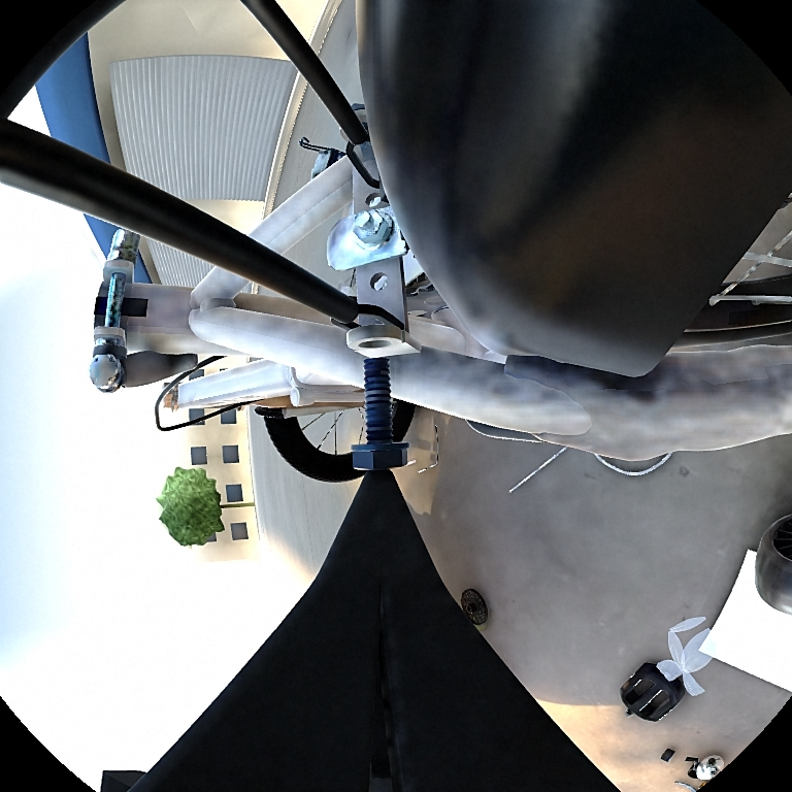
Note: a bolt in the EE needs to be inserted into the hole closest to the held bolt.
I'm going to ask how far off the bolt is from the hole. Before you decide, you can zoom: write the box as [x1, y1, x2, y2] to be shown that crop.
[270, 290, 480, 500]
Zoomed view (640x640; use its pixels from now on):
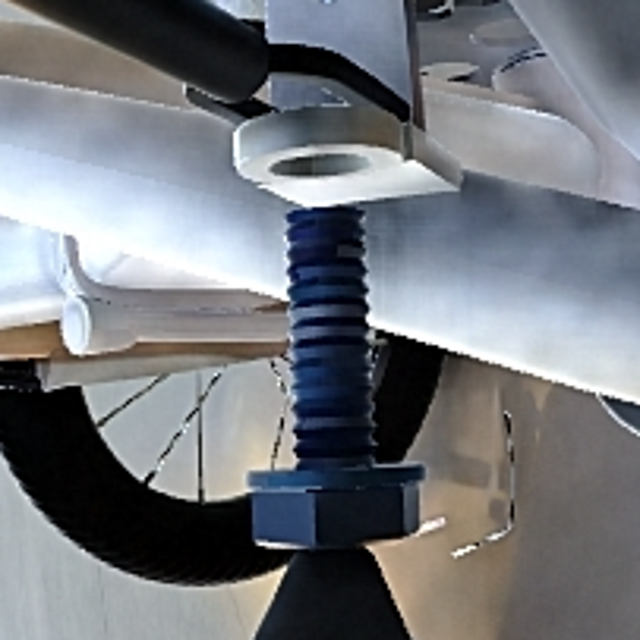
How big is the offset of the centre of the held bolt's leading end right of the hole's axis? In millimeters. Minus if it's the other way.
0.1
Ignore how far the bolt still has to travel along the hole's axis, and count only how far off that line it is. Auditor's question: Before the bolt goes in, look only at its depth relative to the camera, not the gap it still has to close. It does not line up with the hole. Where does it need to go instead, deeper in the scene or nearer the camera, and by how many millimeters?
Deeper in the scene, 3.2 mm
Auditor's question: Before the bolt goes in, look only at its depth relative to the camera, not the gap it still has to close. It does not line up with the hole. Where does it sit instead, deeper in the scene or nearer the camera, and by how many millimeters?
Nearer the camera, 3.2 mm
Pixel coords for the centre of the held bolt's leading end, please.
(324, 216)
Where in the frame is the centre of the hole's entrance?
(320, 166)
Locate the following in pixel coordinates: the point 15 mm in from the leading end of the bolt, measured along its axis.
(334, 437)
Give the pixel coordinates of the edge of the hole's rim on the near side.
(319, 153)
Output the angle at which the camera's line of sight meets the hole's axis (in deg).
76
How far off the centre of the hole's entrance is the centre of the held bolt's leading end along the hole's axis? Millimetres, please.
4.3 mm
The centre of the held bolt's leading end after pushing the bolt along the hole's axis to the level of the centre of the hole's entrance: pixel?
(321, 154)
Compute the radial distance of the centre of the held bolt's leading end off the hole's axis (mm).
3.2
